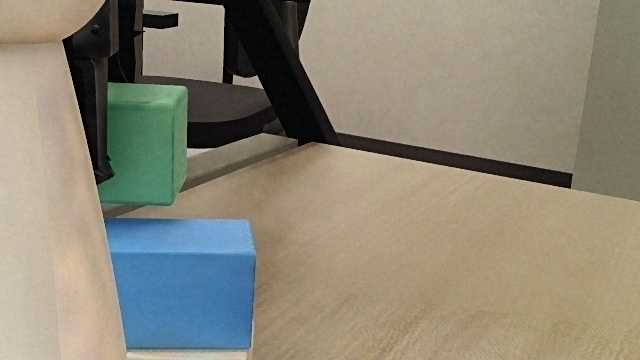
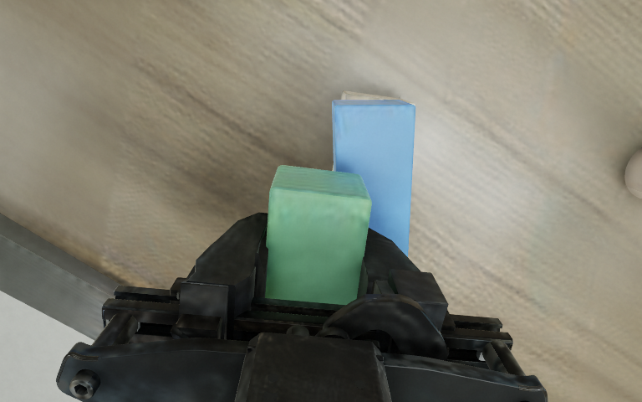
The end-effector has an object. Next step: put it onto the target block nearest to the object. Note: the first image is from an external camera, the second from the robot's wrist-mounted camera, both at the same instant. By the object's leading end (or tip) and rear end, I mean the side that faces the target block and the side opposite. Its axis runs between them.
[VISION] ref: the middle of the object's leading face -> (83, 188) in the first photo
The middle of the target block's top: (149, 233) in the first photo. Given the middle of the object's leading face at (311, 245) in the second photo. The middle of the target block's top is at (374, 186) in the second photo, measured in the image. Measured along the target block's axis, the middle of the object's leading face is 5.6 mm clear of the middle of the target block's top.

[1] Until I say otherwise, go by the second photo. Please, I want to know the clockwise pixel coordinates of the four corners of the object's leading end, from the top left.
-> (277, 163), (362, 172), (342, 318), (266, 312)
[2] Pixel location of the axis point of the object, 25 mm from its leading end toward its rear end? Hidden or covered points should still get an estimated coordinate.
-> (311, 277)
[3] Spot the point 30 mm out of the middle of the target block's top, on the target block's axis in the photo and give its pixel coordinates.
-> (387, 212)
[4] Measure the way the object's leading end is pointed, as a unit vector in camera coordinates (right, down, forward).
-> [-0.02, -0.30, 0.95]
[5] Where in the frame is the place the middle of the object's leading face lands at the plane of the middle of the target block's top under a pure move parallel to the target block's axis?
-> (312, 239)
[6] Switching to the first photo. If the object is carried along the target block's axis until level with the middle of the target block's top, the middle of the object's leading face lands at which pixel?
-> (83, 206)
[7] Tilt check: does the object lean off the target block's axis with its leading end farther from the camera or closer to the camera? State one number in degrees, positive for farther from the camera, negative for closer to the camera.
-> 0
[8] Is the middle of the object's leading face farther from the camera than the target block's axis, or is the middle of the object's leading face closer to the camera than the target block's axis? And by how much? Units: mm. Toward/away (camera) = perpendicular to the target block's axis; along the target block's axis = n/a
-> Farther, 24.5 mm
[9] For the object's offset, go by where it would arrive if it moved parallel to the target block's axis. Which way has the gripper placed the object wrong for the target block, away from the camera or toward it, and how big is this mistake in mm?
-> Away from the camera, 24.5 mm.
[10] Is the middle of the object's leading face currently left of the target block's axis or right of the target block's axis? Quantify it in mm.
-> Left, 18.6 mm
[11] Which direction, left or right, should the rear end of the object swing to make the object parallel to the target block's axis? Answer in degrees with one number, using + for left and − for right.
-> -1
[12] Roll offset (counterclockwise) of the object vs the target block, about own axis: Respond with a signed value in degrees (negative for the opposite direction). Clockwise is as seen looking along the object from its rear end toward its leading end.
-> -8
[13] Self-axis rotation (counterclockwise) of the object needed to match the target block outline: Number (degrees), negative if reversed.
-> 8
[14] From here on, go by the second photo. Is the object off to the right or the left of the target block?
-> It's off to the left.
